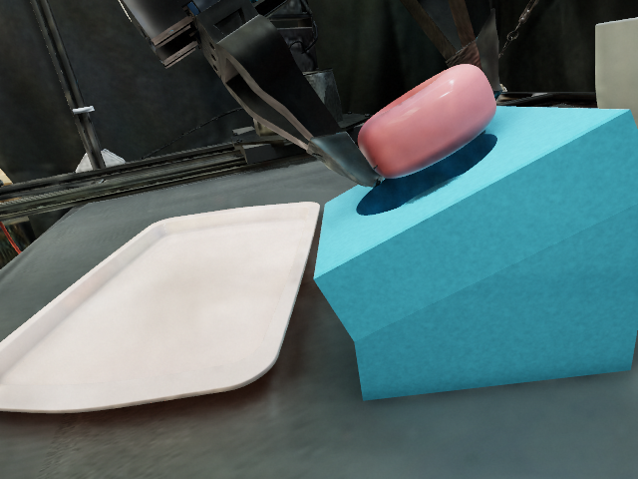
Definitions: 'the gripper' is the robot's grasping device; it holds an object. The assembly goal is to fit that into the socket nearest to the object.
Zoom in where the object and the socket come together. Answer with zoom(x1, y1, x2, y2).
zoom(260, 10, 590, 340)
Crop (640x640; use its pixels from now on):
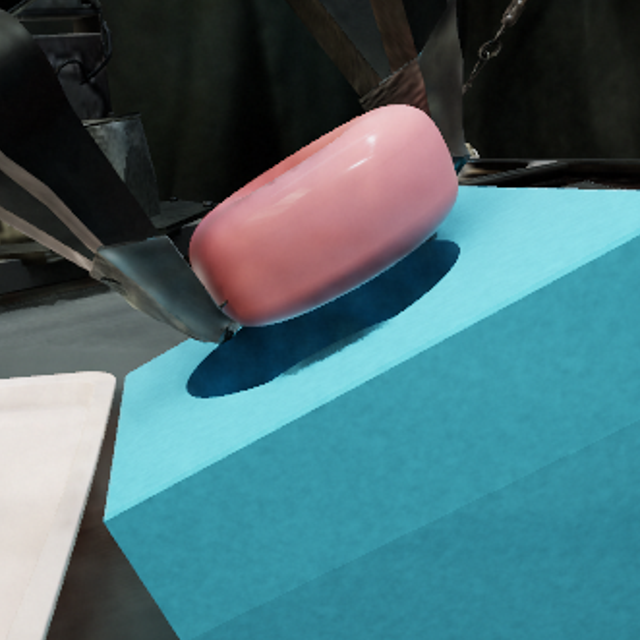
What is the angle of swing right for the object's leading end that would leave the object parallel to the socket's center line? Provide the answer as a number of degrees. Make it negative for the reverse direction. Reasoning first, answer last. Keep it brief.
Leading end at (343, 269)
20 mm back along its center line: (301, 191)
If it were straight, that would be at (303, 190)
The difference has a component of 2.5 px left
At about 4.79 px/mm, that's 2.5 / 4.79 = 0.5 mm
Its tail end leans asin(0.5 / 20) = 1° that way, so its leading end points right
Answer: -1
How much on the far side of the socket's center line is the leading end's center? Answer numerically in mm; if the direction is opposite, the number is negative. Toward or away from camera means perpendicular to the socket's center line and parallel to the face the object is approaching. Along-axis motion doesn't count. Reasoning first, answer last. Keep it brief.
Leading end at (343, 269), socket at (313, 317)
Gap along the axis ≈ 2.9 mm
Pushed straight in, it lands at (349, 280)
Its miss has a component of 16.2 px away from the camera
Scale that way ≈ 1.02 px/mm
Offset = 16.2 / 1.02 = 15.9 mm
Answer: 15.9
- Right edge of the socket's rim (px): (455, 242)
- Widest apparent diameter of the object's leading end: 241 px
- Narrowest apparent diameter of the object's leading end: 47 px
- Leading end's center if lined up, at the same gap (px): (307, 306)
